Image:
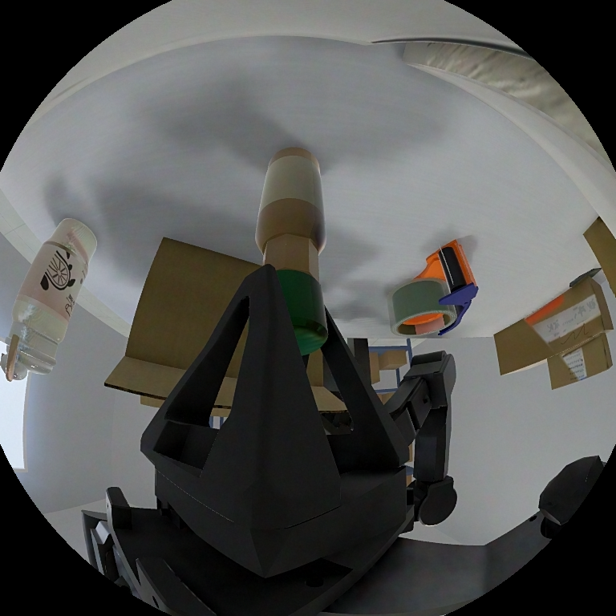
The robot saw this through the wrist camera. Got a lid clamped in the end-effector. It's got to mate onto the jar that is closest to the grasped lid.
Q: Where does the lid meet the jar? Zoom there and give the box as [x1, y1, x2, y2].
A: [220, 230, 340, 350]
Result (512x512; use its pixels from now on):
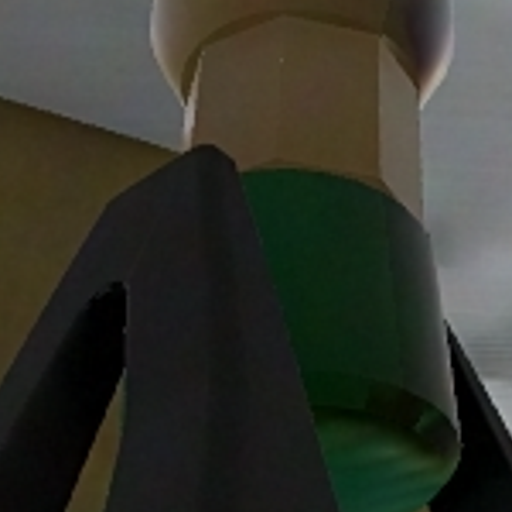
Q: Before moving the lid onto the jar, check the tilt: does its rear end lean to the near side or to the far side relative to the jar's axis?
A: Near side
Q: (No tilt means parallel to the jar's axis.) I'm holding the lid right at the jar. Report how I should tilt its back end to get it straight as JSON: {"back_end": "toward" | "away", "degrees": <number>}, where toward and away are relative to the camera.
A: {"back_end": "away", "degrees": 8}
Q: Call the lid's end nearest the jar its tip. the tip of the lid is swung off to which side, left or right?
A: left
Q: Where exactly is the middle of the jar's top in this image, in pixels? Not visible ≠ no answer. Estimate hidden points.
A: (294, 236)
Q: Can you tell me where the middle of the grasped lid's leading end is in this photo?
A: (284, 277)
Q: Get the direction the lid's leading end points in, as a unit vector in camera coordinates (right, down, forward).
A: [-0.07, -0.82, 0.56]
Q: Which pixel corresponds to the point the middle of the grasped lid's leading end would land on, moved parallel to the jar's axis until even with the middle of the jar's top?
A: (286, 234)
